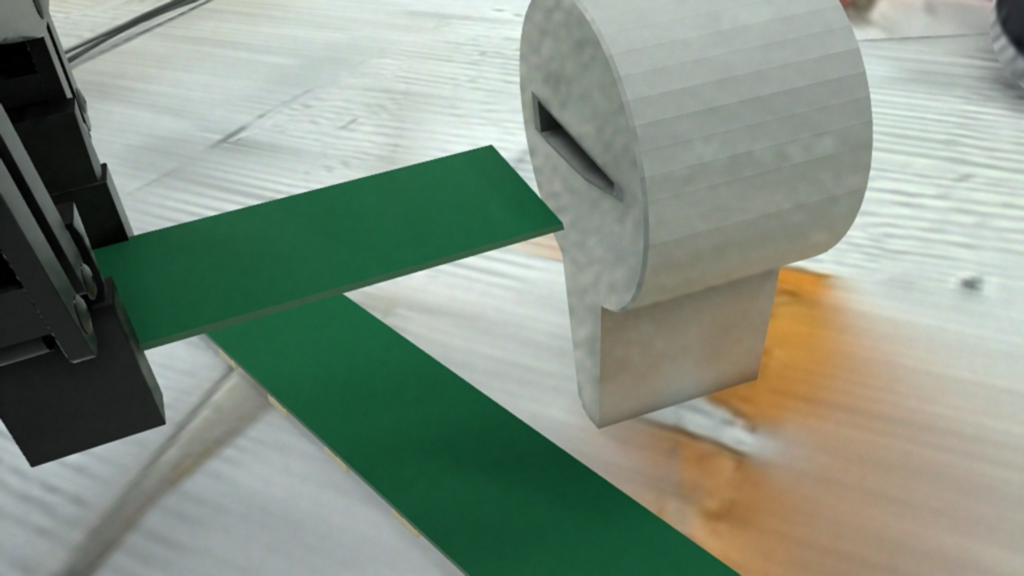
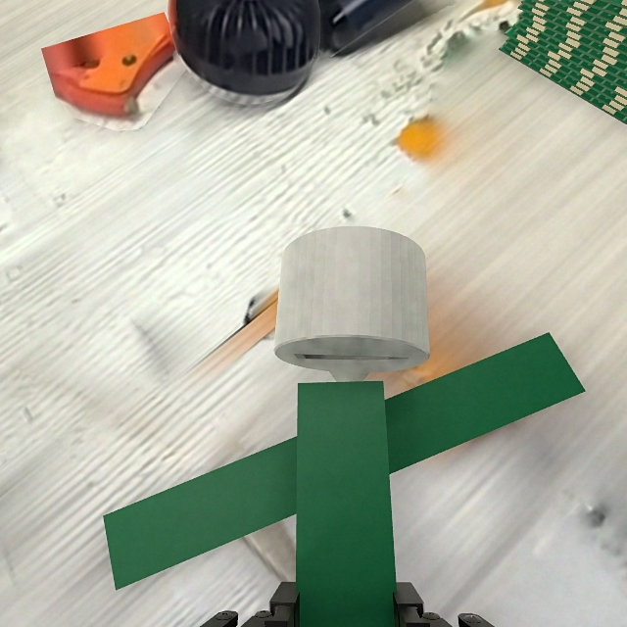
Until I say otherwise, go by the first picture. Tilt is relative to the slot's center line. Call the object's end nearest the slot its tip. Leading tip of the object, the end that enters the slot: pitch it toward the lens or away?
Toward the lens
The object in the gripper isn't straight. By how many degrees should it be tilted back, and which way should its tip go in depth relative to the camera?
3°, tip toward the camera
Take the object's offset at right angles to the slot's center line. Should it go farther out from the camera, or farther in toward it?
Farther in toward the camera, 6.0 mm.
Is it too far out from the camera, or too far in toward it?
Too far out from the camera, 6.0 mm.
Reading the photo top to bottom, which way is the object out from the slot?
Toward the bottom
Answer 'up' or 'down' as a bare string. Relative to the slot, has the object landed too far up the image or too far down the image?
down
